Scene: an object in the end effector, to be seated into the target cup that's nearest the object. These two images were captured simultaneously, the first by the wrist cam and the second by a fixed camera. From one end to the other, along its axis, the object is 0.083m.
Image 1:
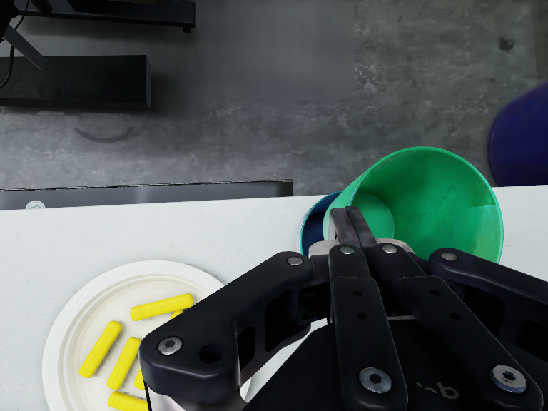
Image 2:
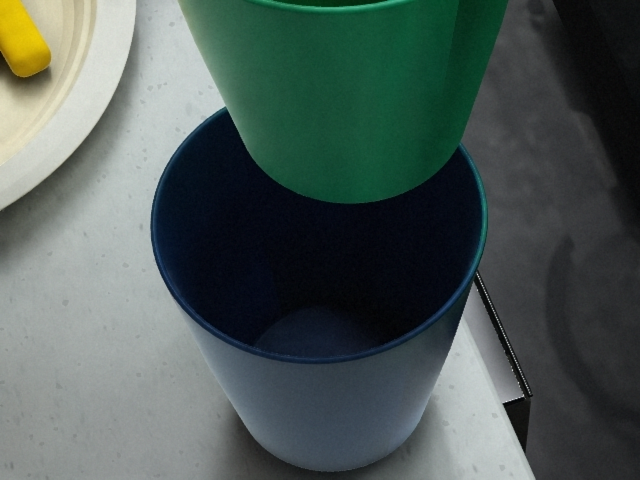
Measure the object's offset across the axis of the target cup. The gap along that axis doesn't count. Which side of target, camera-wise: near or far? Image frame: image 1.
Near.

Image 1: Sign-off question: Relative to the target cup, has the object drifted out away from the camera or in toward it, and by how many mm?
In toward the camera, 6.2 mm

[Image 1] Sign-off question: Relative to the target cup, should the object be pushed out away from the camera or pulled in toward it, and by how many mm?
Out away from the camera, 6.2 mm

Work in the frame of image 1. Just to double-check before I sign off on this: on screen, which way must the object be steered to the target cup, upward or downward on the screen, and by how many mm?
Downward, 10.1 mm

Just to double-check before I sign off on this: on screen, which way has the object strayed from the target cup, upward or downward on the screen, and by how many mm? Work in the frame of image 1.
Upward, 10.1 mm

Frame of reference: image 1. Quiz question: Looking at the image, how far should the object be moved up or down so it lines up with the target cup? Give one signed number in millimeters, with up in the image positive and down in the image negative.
-10.1 mm
